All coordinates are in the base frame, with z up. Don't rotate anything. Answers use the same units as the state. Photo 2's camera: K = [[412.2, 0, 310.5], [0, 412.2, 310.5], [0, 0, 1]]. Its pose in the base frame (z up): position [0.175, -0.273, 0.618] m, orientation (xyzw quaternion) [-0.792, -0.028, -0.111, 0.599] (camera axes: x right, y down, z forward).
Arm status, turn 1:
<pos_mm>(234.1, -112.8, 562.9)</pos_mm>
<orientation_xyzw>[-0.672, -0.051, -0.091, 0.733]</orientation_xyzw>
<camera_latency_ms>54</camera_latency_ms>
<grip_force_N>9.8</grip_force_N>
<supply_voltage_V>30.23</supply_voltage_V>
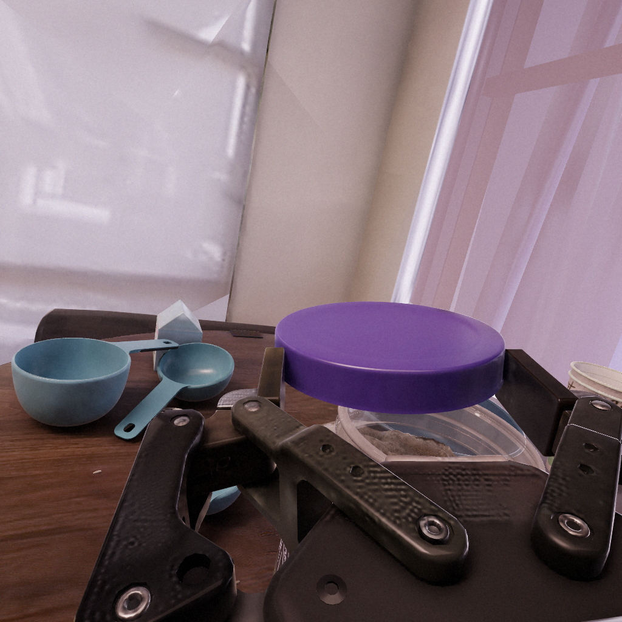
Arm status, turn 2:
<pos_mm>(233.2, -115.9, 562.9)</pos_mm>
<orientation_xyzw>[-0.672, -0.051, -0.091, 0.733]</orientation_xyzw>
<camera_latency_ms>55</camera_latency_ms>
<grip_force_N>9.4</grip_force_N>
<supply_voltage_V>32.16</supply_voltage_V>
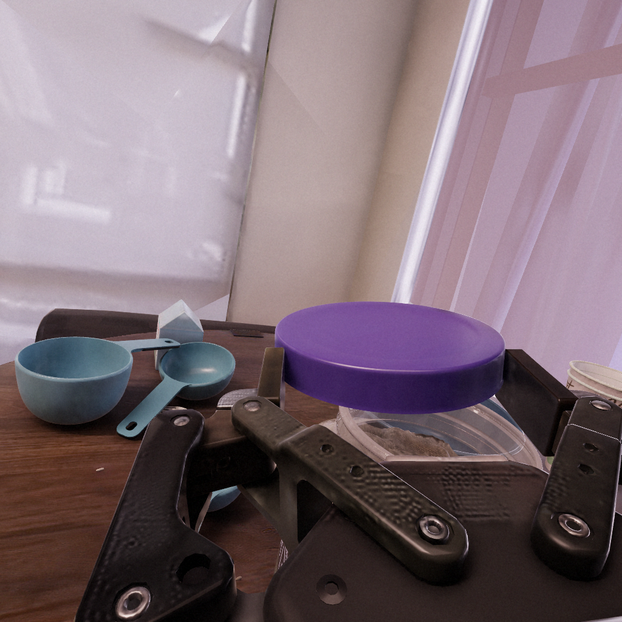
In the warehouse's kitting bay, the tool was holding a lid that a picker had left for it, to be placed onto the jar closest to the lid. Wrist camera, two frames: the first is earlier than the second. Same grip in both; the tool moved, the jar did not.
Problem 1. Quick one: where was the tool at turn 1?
(234.1, -112.8, 562.9)

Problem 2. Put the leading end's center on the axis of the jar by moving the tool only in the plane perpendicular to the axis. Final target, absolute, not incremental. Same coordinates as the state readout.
(262.0, -123.7, 562.9)
